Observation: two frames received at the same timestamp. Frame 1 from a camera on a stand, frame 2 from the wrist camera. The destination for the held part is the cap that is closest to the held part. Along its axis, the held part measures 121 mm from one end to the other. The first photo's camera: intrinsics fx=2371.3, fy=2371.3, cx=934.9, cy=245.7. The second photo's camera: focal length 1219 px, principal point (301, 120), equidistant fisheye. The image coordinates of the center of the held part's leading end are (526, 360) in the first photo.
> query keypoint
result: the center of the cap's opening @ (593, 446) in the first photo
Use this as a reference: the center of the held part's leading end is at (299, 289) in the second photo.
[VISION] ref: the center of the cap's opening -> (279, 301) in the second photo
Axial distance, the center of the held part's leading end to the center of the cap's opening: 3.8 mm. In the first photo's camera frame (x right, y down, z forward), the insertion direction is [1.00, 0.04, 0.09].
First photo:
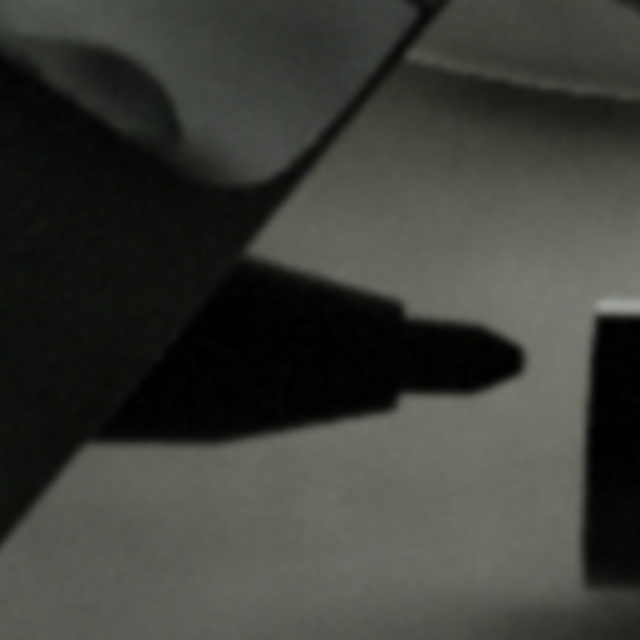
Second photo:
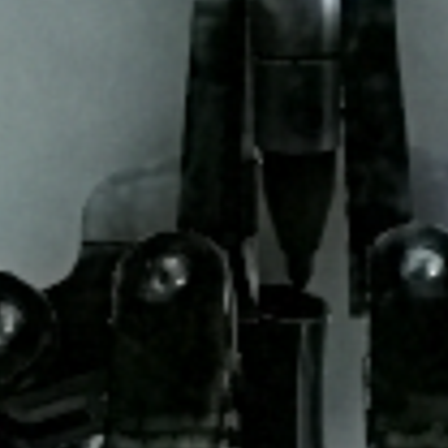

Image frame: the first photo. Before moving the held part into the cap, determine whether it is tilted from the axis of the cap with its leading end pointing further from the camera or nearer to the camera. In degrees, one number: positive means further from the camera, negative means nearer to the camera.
+13

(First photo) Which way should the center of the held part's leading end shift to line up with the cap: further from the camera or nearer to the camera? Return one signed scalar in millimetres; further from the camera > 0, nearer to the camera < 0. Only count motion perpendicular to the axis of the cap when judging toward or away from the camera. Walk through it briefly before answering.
The first photo: leading end at (526, 360), cap at (593, 446)
The second photo: leading end at (299, 289), cap at (279, 301)
Let g be the gap along the axis, d the offset away from the first photo's camera, and s the offset downward in the first photo
s ≈ -4.5 mm
In the first photo it looks 3.8 mm out along the axis: 1.0 g - 0.05 d = 3.8
In the second photo it looks 2.6 mm across the axis (right is positive): 0.88 d - 0.47 s = 2.6
Solving: g = 3.8 mm, d = 0.6 mm
So: -0.6

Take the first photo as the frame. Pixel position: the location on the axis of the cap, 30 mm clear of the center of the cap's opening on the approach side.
(18, 428)

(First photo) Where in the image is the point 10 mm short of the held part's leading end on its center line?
(336, 350)

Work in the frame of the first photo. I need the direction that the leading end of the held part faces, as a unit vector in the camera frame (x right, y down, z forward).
[0.95, 0.07, 0.31]

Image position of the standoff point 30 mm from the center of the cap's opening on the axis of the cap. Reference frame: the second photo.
(317, 106)

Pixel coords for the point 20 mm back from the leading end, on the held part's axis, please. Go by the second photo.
(298, 160)

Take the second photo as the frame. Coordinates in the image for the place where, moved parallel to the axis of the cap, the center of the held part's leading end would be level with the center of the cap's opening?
(295, 313)

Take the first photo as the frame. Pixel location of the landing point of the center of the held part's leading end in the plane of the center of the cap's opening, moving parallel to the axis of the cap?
(597, 363)

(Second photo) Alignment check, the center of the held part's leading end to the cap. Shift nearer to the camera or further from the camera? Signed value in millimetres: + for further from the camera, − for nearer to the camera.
+3.6

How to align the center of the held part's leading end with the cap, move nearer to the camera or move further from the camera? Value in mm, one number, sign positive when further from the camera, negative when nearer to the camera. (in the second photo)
+3.6
